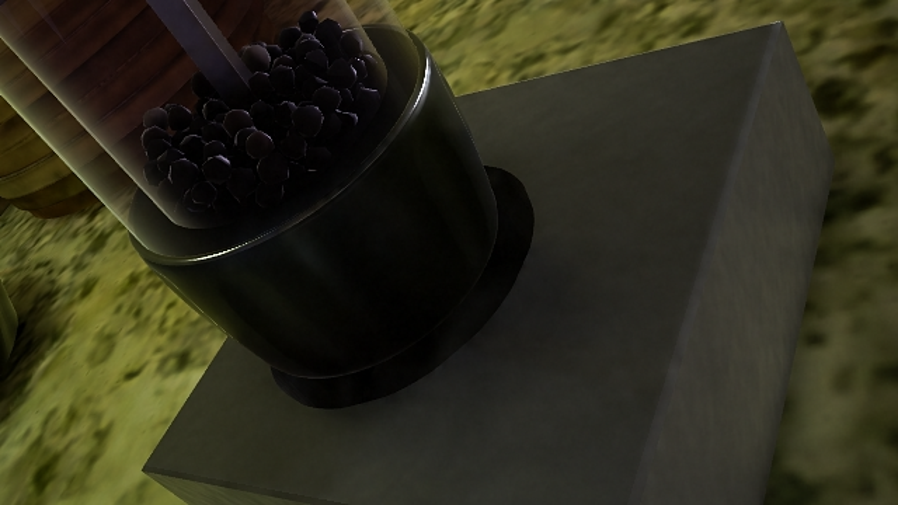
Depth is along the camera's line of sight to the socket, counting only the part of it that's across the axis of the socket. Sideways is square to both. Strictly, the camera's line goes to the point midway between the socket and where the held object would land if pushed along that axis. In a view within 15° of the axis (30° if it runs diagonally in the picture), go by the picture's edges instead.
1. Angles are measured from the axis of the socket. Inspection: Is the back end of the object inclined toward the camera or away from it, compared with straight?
The back end is inclined 4.2° toward the camera.
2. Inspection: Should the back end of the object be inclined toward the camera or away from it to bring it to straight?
The back end should be inclined 4.2° away from the camera.
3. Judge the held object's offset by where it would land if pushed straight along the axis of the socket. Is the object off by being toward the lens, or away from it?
Away from the lens, 1.8 mm.
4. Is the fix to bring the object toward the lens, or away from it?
Toward the lens, 1.8 mm.
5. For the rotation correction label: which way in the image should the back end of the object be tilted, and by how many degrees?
Left, 3.5°
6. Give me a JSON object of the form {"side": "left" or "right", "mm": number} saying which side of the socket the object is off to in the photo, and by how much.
{"side": "left", "mm": 1.9}
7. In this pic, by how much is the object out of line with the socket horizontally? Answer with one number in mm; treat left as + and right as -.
+1.9 mm
